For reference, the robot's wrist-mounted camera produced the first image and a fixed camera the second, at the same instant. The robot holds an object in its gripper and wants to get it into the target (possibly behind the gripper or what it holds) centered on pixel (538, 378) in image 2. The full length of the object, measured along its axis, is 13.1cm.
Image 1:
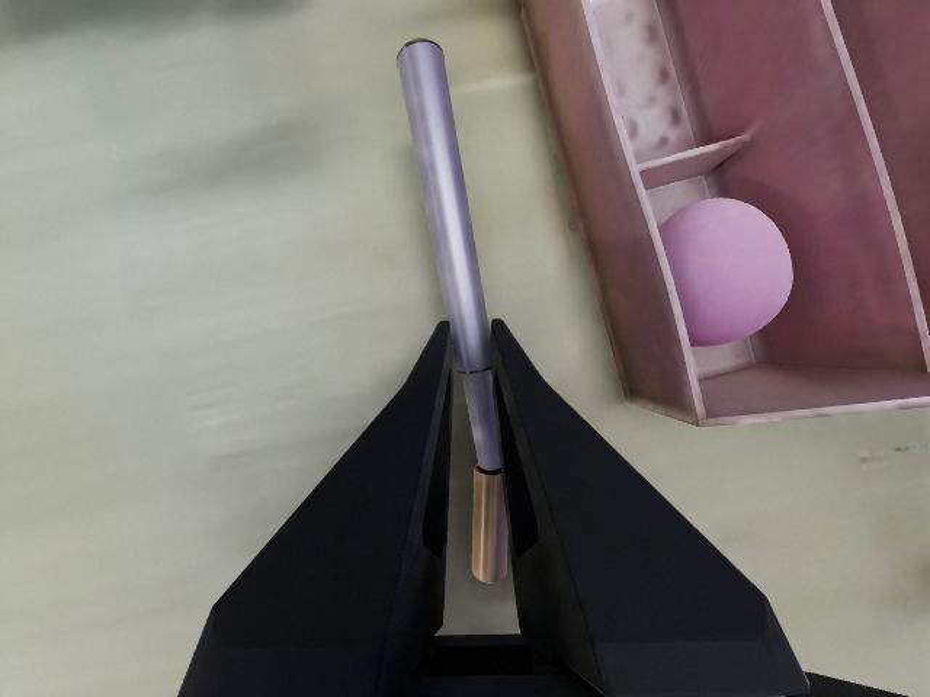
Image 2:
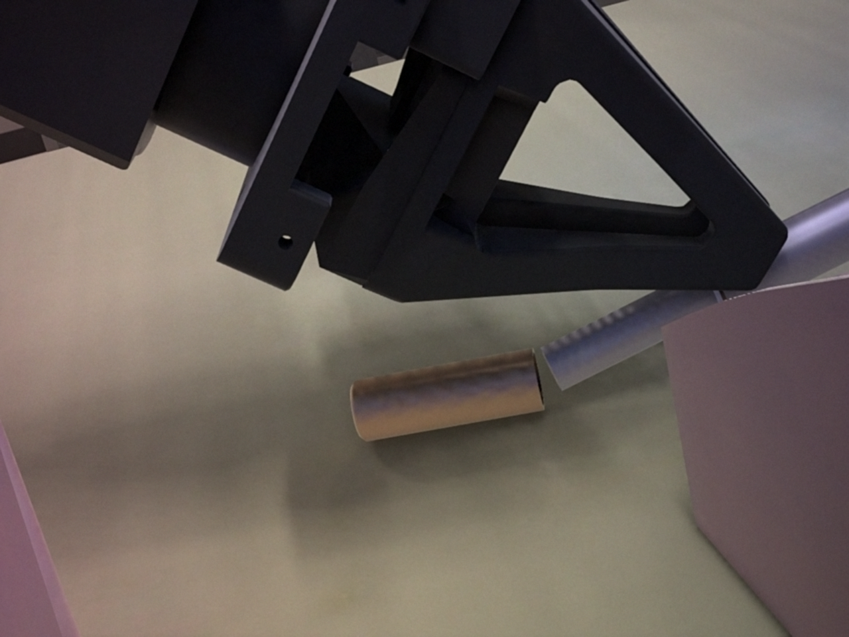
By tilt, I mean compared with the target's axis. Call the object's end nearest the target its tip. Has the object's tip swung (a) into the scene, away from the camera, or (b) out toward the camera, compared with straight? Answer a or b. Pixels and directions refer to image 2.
b
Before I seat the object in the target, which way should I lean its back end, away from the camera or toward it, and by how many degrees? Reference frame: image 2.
Toward the camera, by 5.1 degrees.
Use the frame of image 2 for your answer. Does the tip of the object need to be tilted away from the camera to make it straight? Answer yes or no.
yes
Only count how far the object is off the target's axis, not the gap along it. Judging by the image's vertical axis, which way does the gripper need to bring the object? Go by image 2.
Down
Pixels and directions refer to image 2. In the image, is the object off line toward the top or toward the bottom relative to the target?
Toward the top
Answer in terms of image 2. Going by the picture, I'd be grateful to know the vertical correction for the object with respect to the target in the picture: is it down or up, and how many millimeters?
Down, 1.4 mm
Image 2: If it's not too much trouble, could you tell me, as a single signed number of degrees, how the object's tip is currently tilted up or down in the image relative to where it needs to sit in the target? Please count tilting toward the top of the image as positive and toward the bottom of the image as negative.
-16.1°
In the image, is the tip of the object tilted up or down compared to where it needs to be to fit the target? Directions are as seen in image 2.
down
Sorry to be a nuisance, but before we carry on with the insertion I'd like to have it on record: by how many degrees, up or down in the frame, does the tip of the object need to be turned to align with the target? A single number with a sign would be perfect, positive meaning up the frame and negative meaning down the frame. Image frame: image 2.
+16.1°
